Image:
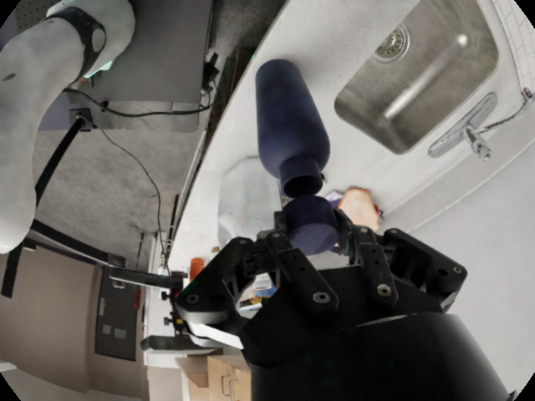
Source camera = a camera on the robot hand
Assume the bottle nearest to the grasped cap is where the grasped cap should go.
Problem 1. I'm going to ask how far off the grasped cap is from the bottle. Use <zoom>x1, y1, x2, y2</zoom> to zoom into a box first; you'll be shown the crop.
<zoom>250, 130, 380, 260</zoom>
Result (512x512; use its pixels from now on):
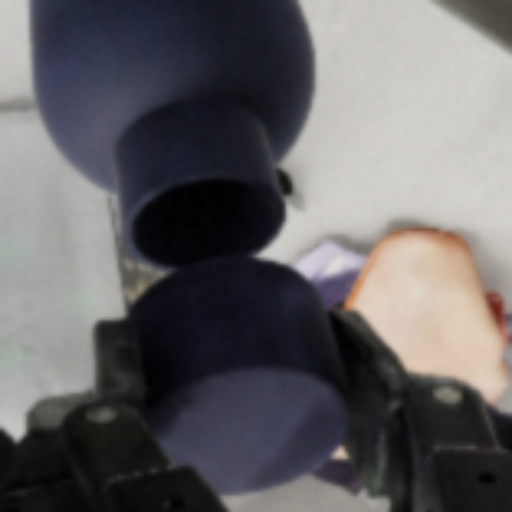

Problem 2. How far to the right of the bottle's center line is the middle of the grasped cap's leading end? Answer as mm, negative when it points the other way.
0.1

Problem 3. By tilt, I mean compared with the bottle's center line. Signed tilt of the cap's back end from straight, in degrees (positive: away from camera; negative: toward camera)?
-12°

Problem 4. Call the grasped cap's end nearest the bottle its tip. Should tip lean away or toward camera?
toward

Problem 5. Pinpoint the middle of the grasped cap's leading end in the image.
[223, 329]

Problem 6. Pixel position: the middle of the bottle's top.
[204, 227]

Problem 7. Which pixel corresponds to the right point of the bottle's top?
[287, 211]

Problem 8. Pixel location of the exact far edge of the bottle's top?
[213, 272]

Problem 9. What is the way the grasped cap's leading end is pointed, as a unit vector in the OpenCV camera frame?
[-0.02, -0.71, 0.71]

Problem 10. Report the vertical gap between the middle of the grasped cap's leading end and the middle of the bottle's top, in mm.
24.9

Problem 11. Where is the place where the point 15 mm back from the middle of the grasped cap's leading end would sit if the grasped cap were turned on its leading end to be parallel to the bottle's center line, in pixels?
[235, 395]

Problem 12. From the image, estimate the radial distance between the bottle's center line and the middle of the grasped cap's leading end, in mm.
1.6
